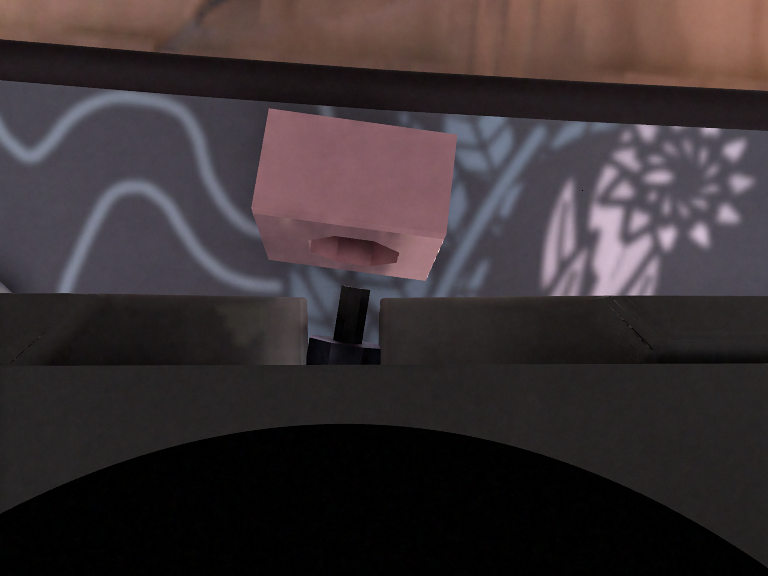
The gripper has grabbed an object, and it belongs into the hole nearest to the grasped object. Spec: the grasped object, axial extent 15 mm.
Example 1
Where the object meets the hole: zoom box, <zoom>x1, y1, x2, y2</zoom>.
<zoom>240, 170, 450, 380</zoom>
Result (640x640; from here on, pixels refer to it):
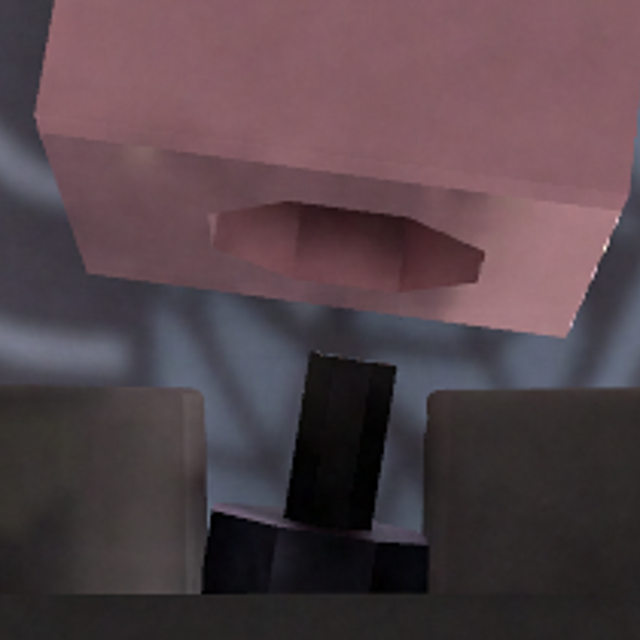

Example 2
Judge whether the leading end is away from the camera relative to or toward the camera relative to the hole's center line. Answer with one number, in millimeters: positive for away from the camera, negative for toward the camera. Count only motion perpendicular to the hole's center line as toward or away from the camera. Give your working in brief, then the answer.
Leading end at (353, 358), hole at (346, 249)
Gap along the axis ≈ 2.9 mm
Pushed straight in, it lands at (362, 291)
Its miss has a component of 39.2 px away from the camera
Scale that way ≈ 6.61 px/mm
Offset = 39.2 / 6.61 = 5.9 mm
So: 5.9

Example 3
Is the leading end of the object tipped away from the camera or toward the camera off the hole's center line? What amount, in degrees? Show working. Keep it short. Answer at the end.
If it were straight, the object would be seen about 76° from end-on
It's seen about 91° from end-on
Its back end leans 91 - 76 = 15° away from the camera, so its leading end points toward the camera
So: 15 degrees toward

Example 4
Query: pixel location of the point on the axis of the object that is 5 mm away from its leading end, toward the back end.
(334, 476)

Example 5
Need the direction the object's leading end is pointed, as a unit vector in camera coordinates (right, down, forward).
[0.16, -0.99, -0.01]

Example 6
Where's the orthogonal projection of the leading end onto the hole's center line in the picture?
(336, 320)
